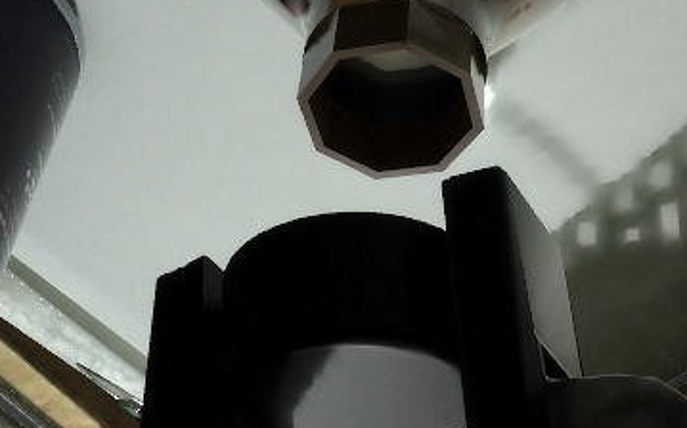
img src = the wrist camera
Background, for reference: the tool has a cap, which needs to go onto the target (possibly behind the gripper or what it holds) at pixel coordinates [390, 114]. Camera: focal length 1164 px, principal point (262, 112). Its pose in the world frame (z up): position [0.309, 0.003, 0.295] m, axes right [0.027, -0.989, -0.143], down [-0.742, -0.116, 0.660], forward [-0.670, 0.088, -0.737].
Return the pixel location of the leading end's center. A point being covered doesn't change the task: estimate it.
(353, 283)

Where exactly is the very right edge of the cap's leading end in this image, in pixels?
(484, 286)

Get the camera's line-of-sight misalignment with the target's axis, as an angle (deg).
42°

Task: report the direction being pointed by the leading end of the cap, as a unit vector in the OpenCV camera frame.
[0.03, -0.77, 0.63]

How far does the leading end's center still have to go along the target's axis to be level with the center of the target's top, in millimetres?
28.2 mm

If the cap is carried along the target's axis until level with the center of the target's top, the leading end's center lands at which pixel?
(370, 125)

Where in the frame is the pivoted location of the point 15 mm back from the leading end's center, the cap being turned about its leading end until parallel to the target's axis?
(341, 388)

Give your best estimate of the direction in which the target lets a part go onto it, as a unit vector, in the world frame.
[0.00, 0.00, -1.00]

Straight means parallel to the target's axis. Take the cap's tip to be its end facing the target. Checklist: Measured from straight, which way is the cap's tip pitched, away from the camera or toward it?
The tip is pitched 9° toward the camera.

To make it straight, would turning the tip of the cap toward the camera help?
No

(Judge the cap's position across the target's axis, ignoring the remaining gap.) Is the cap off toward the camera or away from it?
away

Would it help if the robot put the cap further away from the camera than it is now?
No

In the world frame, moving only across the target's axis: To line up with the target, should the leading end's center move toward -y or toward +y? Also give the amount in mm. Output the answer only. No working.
-y, 2.4 mm

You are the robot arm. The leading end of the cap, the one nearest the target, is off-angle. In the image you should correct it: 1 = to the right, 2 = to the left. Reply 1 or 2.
1

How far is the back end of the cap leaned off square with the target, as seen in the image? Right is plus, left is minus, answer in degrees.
7°

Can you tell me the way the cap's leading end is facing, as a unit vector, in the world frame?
[0.15, 0.12, -0.98]
